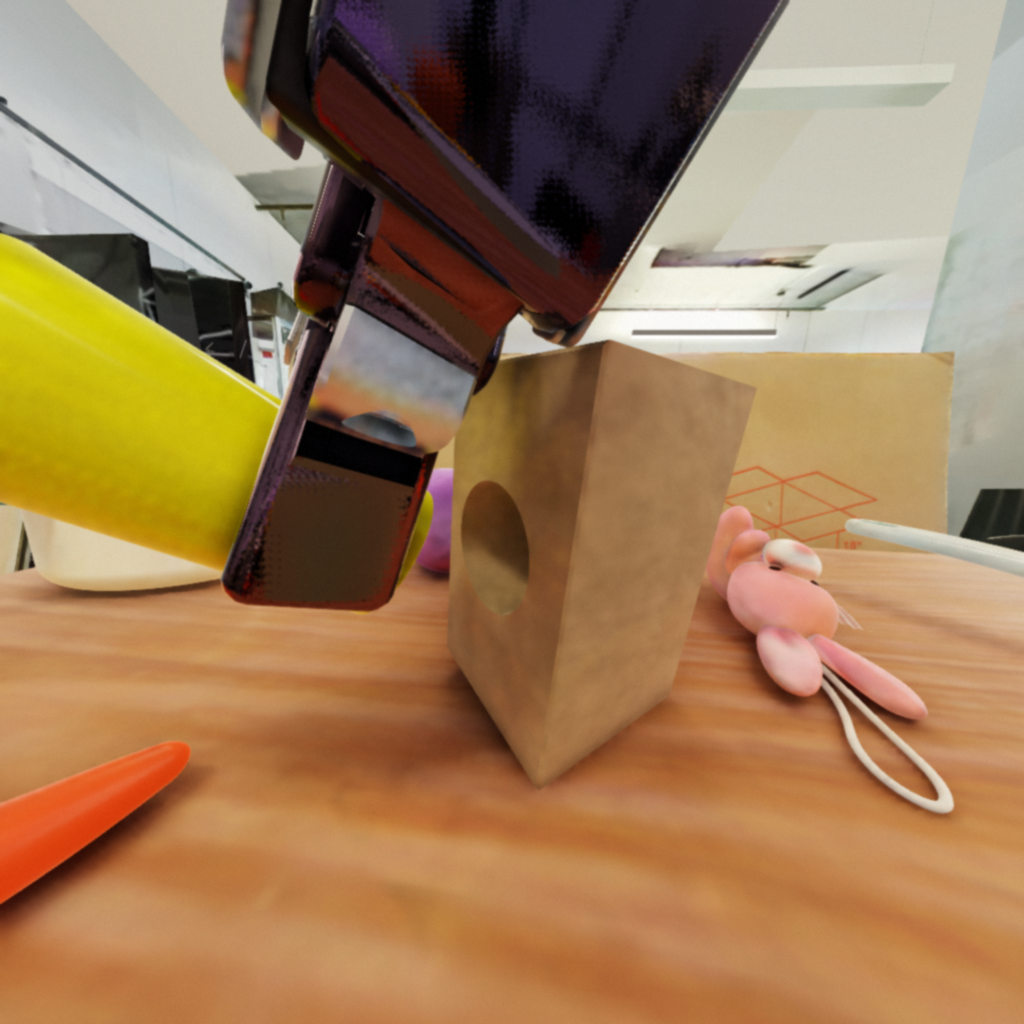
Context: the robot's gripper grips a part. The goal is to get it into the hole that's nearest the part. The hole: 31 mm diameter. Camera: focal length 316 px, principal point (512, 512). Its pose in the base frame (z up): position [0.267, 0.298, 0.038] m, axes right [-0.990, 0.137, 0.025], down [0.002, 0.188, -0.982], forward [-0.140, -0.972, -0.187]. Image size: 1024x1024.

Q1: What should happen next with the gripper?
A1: Tilt the part's back end 32.3° toward the bottom of the picture and 11.5° to the far side, pivoting on its leading end. Shift the part 3 mm toward the bottom of the picture and 9 mm to the near side. Then slide it straight in.
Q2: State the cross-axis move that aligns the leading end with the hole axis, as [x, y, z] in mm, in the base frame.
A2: [-4.0, 8.3, -0.3]
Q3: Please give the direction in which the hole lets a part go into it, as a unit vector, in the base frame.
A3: [-0.90, -0.44, 0.00]
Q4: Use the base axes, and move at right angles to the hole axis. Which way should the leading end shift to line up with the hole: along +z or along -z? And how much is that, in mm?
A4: 0 mm
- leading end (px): (392, 547)
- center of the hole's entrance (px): (489, 547)
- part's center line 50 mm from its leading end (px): (62, 392)
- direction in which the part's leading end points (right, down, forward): [0.68, 0.48, 0.56]
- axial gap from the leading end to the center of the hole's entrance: 19 mm
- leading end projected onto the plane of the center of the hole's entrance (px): (471, 536)
